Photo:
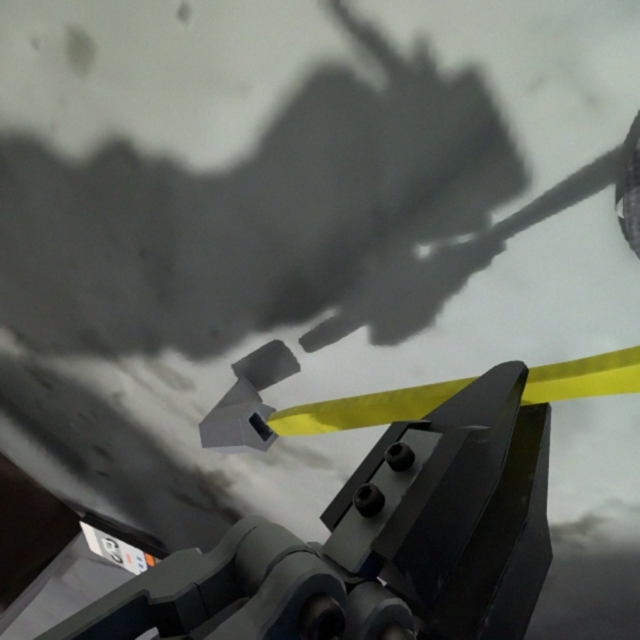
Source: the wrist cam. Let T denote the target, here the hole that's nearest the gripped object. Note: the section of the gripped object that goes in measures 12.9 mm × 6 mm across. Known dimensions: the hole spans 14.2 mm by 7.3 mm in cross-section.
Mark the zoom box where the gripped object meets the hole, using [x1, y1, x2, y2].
[230, 350, 370, 490]
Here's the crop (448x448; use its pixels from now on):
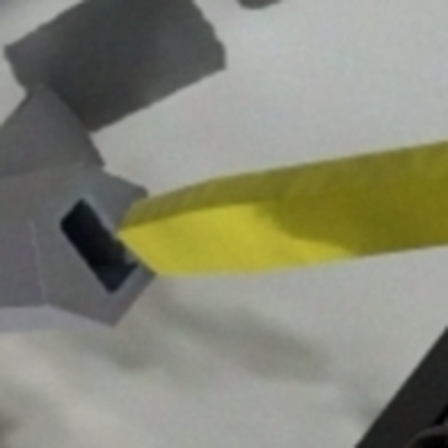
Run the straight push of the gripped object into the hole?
No. Turn the gripped object 8.8 deg clockwise, as seen from its tail end. Then slide it straight in.
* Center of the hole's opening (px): (99, 243)
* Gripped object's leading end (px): (144, 238)
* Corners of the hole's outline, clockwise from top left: (87, 190), (140, 262), (111, 297), (56, 224)
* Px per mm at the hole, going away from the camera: 5.6
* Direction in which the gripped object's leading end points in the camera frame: [-0.67, 0.28, 0.69]
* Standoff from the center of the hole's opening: 11.1 mm
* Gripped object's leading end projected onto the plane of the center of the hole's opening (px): (100, 244)
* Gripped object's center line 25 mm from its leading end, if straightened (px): (259, 224)
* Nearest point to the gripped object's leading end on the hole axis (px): (143, 238)
